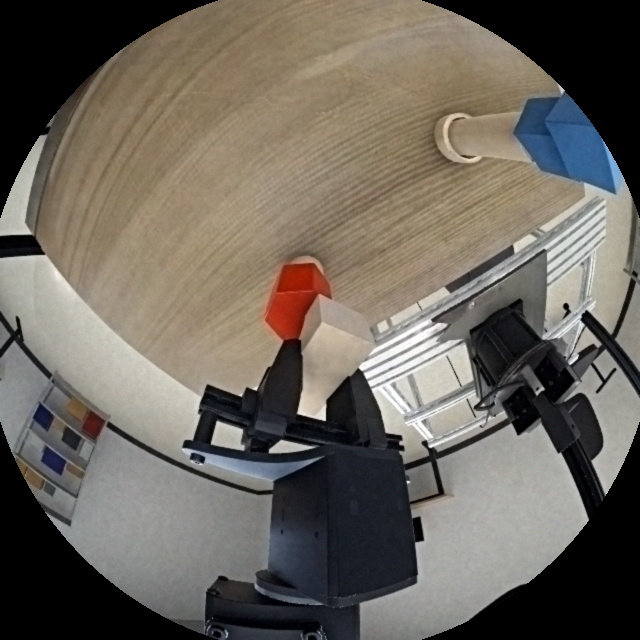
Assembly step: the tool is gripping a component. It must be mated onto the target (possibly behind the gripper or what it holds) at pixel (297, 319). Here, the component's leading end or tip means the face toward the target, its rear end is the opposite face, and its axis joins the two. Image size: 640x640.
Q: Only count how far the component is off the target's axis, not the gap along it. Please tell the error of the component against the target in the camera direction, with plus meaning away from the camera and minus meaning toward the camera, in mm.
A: +10.1 mm

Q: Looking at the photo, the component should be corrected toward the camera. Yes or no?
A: Yes

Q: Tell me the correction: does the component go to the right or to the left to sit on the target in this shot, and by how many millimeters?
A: To the left, 11.2 millimeters

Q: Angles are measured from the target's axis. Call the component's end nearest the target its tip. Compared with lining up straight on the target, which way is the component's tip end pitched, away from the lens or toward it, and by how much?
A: Away from the lens, 5°
